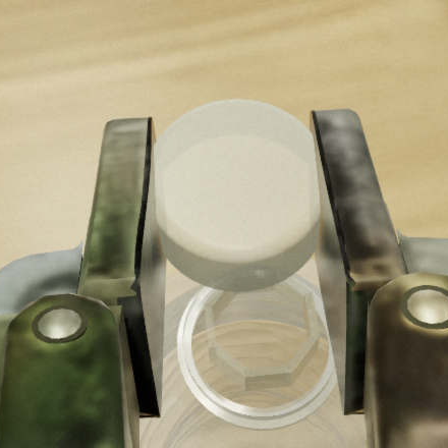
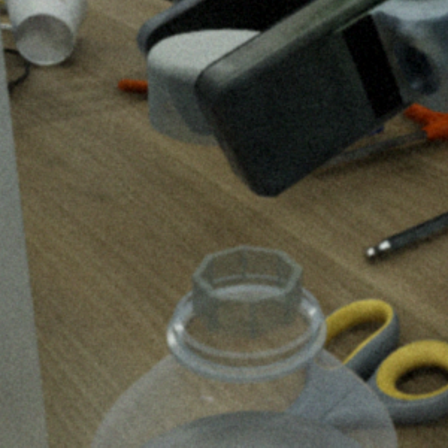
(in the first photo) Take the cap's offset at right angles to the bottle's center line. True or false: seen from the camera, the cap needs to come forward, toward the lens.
True
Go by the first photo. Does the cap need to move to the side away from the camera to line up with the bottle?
No
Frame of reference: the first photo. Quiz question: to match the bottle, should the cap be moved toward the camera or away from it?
Toward it
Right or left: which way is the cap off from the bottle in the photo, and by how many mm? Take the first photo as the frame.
Left, 3.5 mm
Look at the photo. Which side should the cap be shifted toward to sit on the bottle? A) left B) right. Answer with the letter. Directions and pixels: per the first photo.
B
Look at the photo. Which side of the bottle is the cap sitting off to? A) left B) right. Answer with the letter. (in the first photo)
A
